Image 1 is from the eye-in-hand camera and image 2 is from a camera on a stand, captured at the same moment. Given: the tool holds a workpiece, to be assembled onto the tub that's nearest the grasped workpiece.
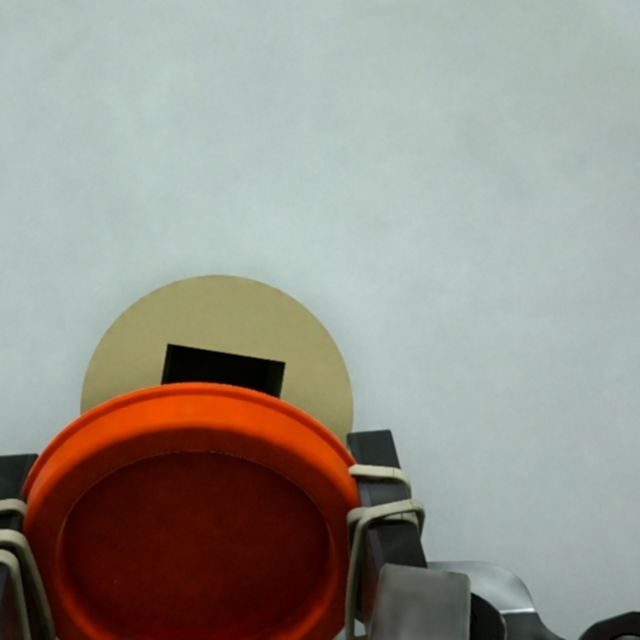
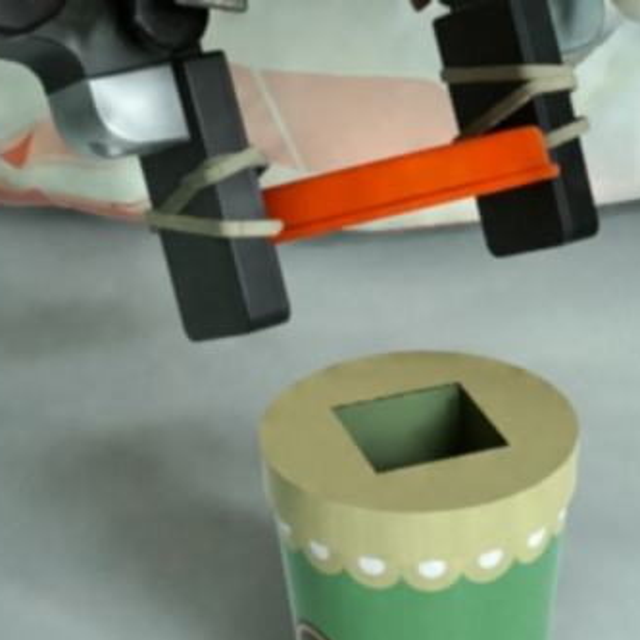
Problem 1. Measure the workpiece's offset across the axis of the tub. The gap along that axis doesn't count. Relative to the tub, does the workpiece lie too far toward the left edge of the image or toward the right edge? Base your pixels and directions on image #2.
It lies too far toward the left edge.
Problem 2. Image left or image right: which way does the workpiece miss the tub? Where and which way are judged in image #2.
Image left
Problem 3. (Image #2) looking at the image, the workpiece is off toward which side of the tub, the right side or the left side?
the left side
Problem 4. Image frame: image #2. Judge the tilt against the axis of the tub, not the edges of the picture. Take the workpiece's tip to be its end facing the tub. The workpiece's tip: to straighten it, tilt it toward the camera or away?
Away, by 24°.
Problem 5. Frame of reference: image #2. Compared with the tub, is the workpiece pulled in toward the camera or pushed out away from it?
Pushed out
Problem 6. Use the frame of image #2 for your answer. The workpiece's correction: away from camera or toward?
Toward the camera.
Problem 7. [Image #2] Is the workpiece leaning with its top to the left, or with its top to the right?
Top to the left
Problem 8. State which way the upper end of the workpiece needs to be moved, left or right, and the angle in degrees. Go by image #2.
Right, 12 degrees
